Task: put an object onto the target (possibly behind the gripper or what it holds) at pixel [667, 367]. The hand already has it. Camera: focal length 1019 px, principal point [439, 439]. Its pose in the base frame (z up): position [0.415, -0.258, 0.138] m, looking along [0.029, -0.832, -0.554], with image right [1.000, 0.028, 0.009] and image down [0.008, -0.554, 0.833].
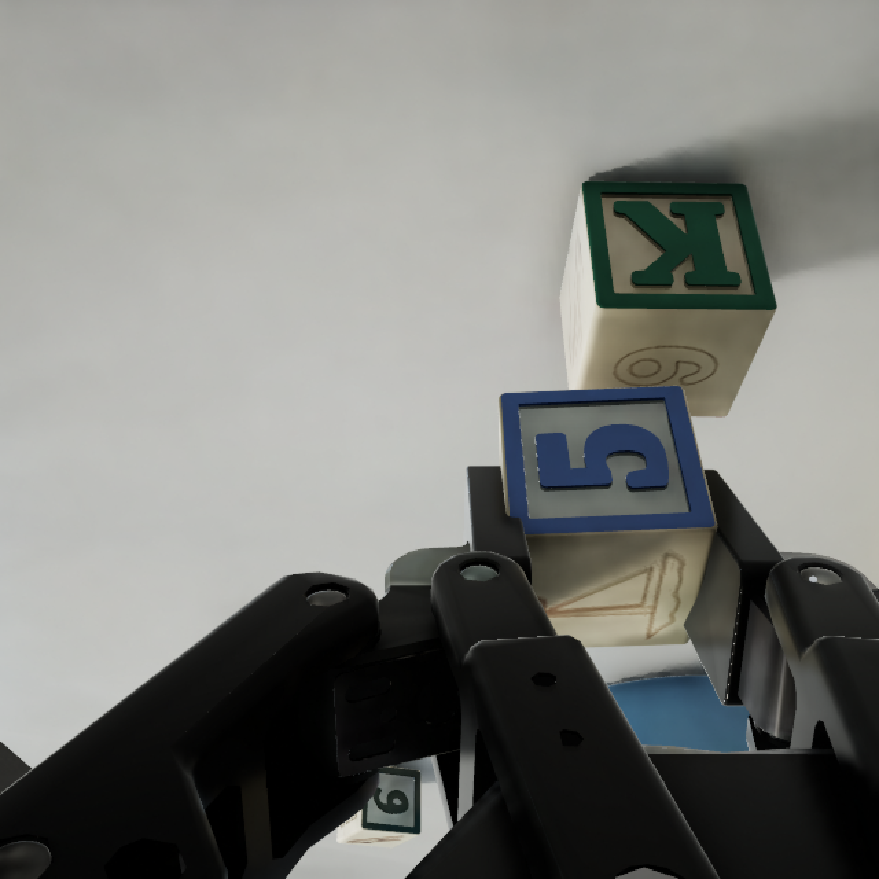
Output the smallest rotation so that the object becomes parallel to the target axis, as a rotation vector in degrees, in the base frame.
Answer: [9, 0, 0]
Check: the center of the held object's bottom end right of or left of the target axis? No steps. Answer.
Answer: left
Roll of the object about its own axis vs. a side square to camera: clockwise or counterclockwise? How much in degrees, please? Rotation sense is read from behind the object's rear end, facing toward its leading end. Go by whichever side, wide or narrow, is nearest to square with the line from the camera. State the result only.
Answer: clockwise, 9 deg
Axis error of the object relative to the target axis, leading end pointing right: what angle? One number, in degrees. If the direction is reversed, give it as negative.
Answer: -2
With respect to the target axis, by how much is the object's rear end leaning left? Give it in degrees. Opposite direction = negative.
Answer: -2
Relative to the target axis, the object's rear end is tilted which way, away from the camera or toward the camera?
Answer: toward
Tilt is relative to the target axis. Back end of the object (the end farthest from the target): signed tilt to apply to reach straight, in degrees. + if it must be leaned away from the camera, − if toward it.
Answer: 9°
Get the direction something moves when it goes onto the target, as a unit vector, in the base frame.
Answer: [0.00, 0.00, -1.00]
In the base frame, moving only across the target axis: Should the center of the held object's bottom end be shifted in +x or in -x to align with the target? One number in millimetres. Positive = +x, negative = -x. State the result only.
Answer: +14.4
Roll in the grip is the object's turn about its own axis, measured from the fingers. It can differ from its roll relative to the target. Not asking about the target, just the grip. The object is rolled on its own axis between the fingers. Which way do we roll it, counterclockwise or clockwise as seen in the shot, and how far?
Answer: Clockwise, 4°
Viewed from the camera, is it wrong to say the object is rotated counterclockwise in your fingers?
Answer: No
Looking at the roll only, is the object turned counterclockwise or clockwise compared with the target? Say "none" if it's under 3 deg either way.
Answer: counterclockwise
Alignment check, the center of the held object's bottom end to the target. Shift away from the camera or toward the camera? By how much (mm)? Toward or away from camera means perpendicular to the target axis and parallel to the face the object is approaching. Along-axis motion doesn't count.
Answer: toward, 3.4 mm
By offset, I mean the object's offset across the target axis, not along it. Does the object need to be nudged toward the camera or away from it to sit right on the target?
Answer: Toward it
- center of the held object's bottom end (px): [585, 451]
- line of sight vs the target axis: 54 deg
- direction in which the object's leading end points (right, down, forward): [-0.01, -0.74, 0.68]
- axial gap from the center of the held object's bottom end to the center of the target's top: 12.8 mm
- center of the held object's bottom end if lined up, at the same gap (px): [678, 428]
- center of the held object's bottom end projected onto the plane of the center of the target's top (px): [578, 391]
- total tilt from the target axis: 9 deg
